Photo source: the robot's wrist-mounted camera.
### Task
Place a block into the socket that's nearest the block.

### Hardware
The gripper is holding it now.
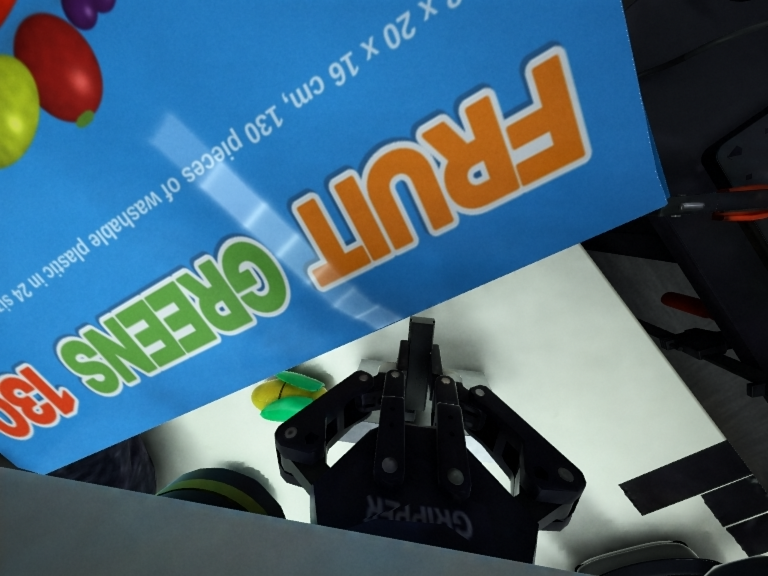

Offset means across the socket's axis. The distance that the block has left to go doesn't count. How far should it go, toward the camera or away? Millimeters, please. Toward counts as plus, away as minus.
+2.4 mm
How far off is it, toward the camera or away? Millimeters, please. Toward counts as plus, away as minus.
-2.4 mm
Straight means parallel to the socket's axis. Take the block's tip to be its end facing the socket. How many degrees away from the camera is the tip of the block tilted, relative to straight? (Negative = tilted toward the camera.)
-3°
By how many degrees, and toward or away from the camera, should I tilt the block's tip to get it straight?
3 degrees, away from the camera.
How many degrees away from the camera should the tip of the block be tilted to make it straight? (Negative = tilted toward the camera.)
3°
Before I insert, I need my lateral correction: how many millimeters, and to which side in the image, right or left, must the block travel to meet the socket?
8.4 mm, left
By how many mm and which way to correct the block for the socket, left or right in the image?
8.4 mm left
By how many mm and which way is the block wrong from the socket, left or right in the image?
8.4 mm right
